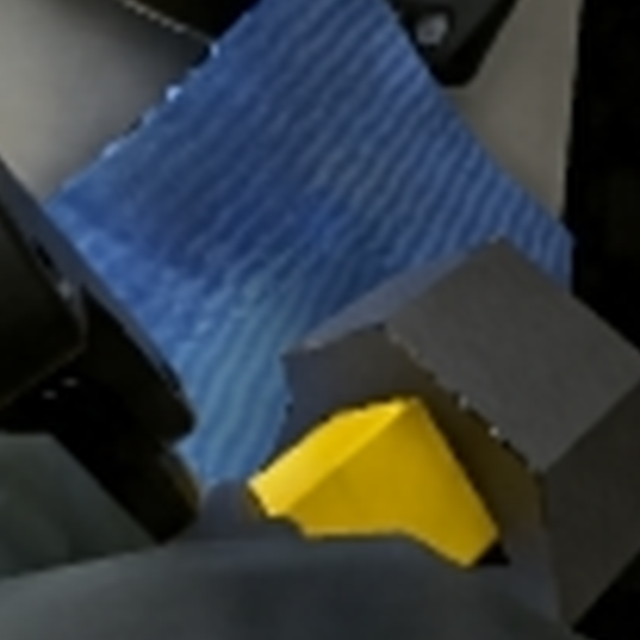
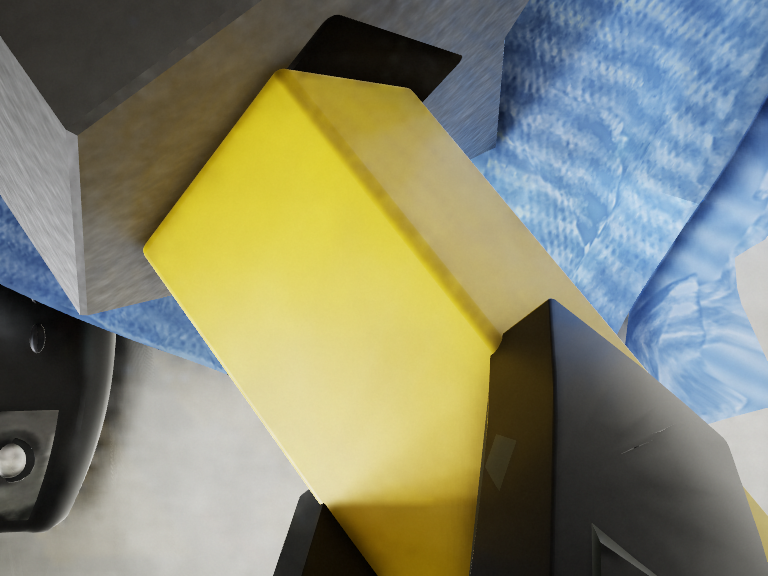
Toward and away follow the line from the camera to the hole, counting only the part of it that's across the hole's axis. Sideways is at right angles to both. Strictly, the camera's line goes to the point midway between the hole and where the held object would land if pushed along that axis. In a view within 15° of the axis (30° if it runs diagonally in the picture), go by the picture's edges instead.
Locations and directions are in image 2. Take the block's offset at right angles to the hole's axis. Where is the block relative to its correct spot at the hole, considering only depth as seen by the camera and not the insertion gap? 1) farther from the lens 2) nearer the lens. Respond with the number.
2
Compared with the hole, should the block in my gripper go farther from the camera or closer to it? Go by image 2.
It should go farther from the camera.
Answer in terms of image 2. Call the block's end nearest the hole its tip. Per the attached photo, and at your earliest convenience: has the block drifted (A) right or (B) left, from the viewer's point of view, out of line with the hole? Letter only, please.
B
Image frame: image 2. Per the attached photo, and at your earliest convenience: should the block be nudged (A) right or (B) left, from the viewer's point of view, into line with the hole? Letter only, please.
A
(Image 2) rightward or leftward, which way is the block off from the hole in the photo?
leftward
